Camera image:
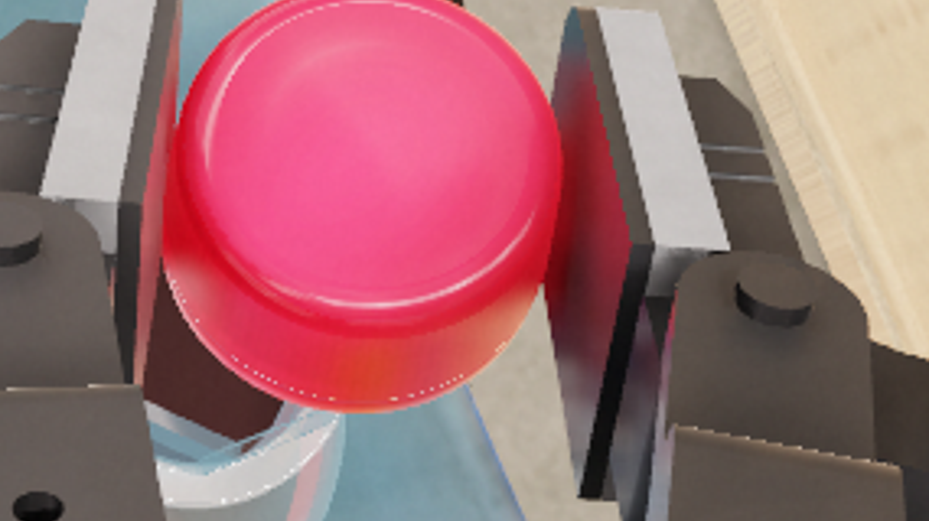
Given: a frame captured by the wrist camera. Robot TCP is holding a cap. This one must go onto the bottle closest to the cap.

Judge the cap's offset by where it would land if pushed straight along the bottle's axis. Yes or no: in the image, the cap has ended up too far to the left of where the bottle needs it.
No
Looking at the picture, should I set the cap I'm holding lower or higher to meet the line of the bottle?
lower
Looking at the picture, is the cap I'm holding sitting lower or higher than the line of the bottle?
higher
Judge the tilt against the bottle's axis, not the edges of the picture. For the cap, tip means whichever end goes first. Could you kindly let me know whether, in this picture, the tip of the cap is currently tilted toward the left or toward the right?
The tip is tilted toward the right.
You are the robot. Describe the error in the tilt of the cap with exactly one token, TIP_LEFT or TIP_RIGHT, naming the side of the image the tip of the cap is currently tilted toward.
TIP_RIGHT
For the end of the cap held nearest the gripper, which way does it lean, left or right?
left
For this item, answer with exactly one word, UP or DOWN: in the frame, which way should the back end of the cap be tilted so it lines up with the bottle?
DOWN
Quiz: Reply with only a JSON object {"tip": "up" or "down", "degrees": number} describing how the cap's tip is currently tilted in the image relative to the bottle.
{"tip": "down", "degrees": 10}
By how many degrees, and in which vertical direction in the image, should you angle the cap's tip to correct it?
10° up
